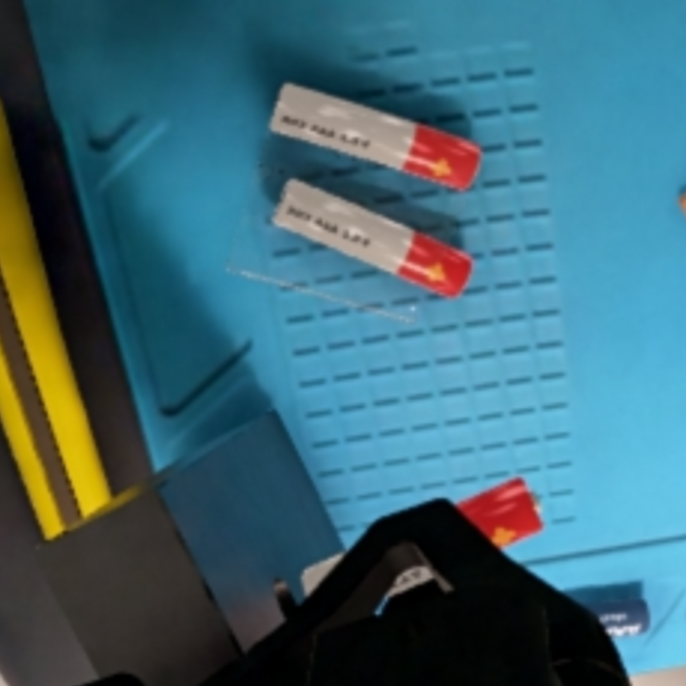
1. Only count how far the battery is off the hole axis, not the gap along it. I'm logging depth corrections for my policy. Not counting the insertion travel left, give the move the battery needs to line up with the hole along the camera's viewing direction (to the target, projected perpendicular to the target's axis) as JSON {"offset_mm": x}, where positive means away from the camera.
{"offset_mm": -6.9}

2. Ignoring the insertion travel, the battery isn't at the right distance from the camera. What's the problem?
It's too far from the camera.

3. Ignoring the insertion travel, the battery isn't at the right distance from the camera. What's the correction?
Bring it closer to the camera.
